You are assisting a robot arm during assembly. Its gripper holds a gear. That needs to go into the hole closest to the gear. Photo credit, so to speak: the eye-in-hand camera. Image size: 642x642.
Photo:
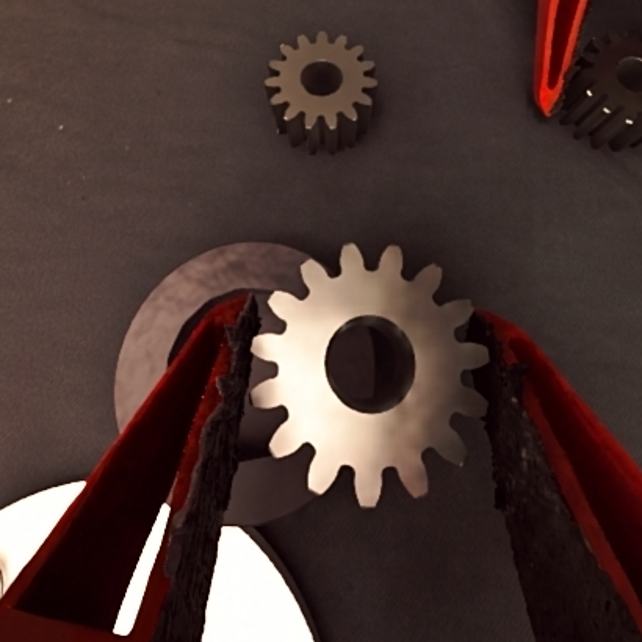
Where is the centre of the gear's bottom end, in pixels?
(361, 360)
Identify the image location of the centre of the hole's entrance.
(246, 369)
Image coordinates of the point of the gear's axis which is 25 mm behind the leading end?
(369, 362)
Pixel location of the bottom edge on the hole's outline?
(239, 462)
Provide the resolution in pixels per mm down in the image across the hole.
4.0
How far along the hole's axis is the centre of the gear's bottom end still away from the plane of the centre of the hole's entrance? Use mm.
Can't tell exactly when looking along the axis: about 19 to 34 mm. A side view would help.
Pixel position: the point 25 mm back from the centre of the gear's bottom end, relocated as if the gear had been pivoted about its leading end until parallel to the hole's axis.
(369, 362)
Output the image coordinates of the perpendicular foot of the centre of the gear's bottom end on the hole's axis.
(224, 373)
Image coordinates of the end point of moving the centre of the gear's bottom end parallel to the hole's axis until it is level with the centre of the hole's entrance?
(356, 359)
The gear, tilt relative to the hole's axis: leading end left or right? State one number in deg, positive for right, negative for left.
0
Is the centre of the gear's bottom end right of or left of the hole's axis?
right
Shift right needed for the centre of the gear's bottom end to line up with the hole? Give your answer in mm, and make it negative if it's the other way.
-30
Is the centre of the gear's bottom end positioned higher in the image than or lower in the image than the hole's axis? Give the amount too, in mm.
higher, 3 mm
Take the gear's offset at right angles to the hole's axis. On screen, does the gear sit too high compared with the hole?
Yes
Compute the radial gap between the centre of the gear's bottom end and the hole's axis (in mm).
30 mm
